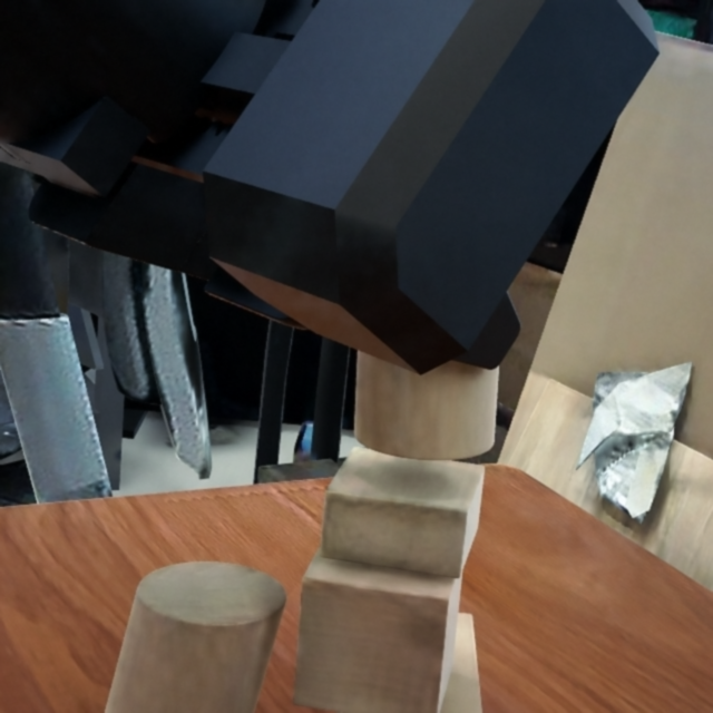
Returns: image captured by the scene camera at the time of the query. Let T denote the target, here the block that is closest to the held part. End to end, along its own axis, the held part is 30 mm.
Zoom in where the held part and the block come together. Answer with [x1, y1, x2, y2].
[250, 340, 610, 700]
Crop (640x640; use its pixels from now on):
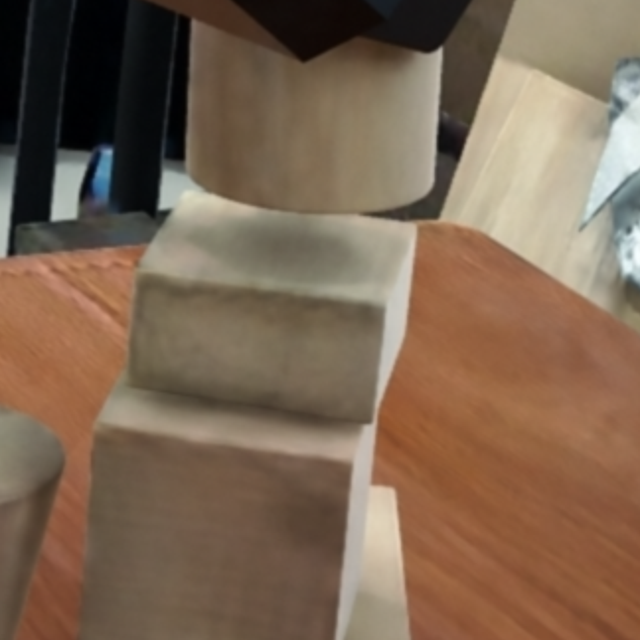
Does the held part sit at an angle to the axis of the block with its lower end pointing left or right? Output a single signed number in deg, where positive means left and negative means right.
-2
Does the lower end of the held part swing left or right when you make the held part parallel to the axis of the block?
left
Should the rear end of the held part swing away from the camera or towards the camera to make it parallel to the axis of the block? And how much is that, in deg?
towards, 1 degree
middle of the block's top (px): [280, 243]
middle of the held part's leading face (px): [308, 177]
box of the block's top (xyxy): [132, 187, 419, 304]
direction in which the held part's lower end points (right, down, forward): [-0.05, 0.97, 0.25]
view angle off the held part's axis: 73 degrees
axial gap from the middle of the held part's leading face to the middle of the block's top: 8.2 mm
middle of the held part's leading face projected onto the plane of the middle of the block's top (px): [302, 243]
